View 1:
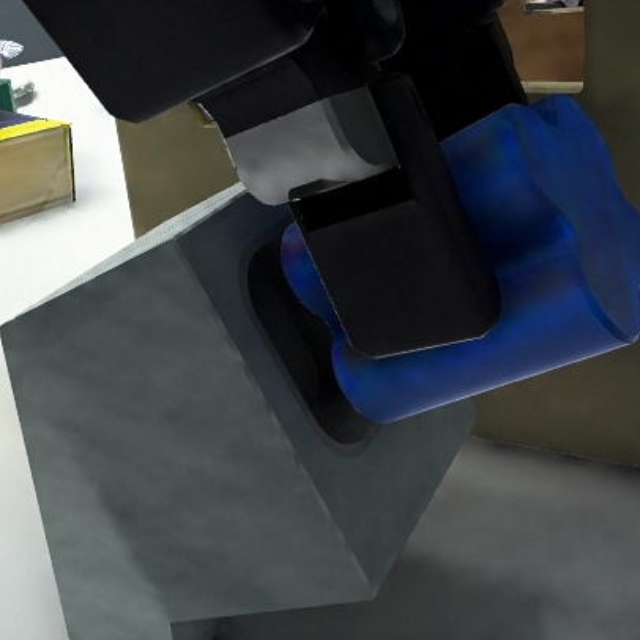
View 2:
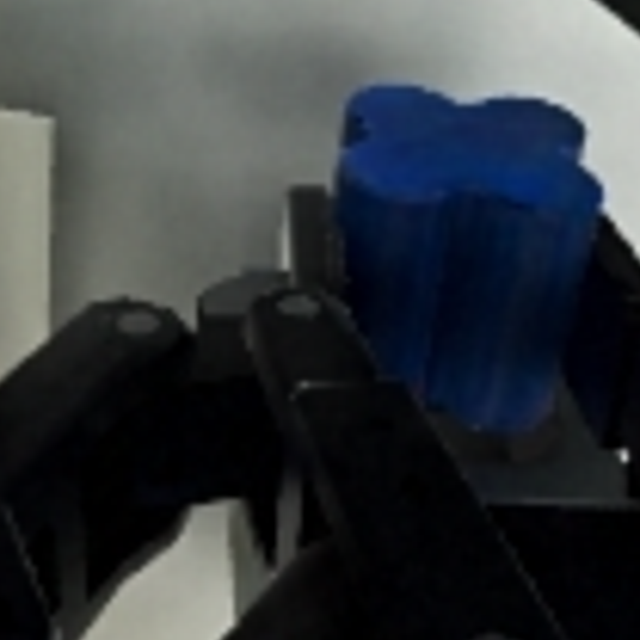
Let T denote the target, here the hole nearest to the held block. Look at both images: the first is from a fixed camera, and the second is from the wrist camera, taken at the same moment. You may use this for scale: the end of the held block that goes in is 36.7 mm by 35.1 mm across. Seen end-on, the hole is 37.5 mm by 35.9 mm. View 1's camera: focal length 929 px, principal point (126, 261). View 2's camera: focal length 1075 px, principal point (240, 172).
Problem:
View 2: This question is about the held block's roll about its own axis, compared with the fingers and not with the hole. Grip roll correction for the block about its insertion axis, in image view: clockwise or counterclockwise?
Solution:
counterclockwise

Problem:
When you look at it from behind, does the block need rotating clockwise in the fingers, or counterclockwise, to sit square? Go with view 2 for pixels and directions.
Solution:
counterclockwise

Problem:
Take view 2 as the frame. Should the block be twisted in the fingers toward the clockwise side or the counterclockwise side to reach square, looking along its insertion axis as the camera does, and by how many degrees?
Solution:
the counterclockwise side, 7 degrees

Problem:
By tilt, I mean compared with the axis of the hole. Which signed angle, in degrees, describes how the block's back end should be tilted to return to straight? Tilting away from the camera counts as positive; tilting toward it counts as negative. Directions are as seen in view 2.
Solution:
+3°

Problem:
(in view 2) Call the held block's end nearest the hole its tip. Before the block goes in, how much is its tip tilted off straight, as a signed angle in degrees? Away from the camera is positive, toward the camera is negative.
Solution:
+3°

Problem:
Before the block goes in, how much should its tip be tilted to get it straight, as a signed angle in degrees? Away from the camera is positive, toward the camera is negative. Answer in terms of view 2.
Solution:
-3°

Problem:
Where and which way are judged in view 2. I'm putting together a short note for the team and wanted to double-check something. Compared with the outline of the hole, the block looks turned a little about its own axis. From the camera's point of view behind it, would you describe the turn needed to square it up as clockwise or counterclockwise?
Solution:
Counterclockwise

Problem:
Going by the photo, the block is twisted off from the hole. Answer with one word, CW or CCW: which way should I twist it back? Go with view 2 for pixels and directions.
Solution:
CCW
